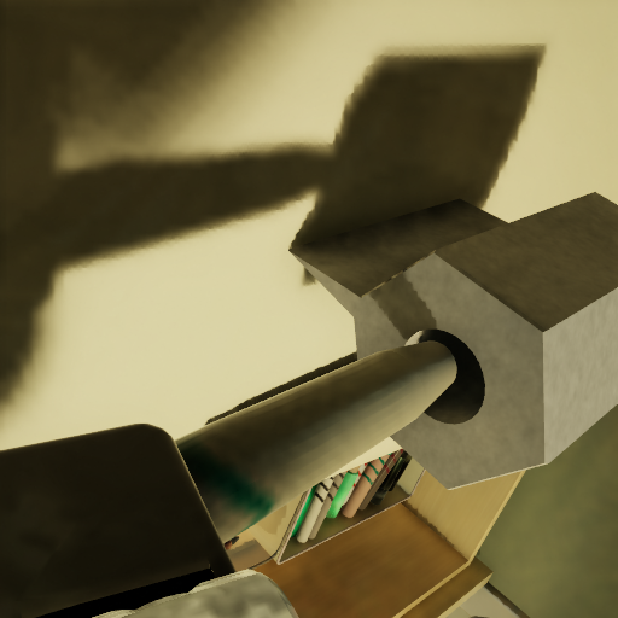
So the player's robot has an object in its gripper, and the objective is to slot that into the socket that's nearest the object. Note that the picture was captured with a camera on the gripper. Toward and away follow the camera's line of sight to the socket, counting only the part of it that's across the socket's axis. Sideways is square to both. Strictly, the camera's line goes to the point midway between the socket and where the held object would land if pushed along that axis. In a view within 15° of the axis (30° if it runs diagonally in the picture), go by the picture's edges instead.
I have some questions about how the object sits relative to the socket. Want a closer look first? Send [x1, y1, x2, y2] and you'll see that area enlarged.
[210, 200, 520, 510]
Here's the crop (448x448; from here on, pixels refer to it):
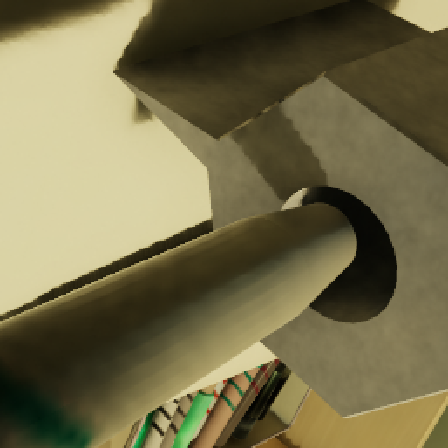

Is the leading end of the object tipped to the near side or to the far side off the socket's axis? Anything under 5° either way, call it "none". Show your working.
Leading end at (328, 235)
30 mm back along its center line: (152, 329)
If it were straight, that would be at (156, 330)
The difference has a component of 2.8 px to the far side
At about 6.25 px/mm, that's 2.8 / 6.25 = 0.4 mm
Its tail end leans asin(0.4 / 30) = 1° that way, so its leading end points to the near side
=> none

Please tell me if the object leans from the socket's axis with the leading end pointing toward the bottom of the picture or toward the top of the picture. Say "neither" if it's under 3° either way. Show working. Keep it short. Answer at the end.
Leading end at (328, 235)
30 mm back along its center line: (152, 329)
If it were straight, that would be at (156, 330)
The difference has a component of 2.7 px toward the top of the picture
At about 10.07 px/mm, that's 2.7 / 10.07 = 0.3 mm
Its tail end leans asin(0.3 / 30) = 1° that way, so its leading end points toward the bottom of the picture
=> neither

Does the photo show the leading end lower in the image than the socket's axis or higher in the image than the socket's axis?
higher

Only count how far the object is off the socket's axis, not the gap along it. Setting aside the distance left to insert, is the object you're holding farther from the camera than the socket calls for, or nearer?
Nearer

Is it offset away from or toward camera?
Toward
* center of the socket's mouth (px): (333, 255)
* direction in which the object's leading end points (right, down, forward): [0.70, -0.26, 0.66]
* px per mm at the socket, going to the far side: 6.2
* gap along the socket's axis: 1.8 mm
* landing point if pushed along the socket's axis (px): (336, 231)
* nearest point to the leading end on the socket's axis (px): (324, 259)
